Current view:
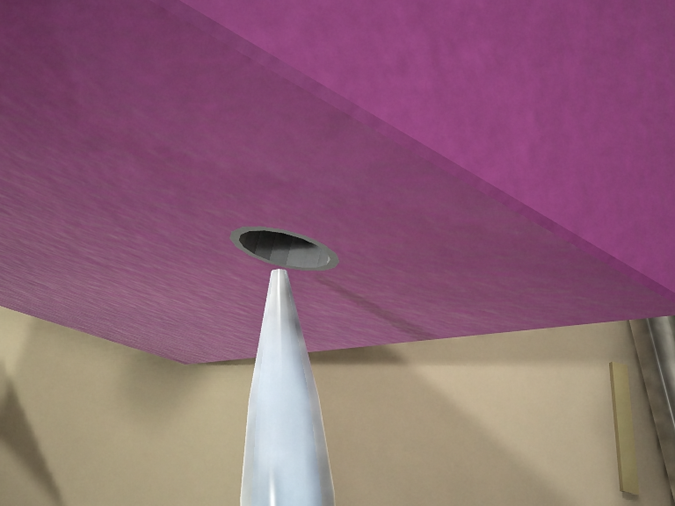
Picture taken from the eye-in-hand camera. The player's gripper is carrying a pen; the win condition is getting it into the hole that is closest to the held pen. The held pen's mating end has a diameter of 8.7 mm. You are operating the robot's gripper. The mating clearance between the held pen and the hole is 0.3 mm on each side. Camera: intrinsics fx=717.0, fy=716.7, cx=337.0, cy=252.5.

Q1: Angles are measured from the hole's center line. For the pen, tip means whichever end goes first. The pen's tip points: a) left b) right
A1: a
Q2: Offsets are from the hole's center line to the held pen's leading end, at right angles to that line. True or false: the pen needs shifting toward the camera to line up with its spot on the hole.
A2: True
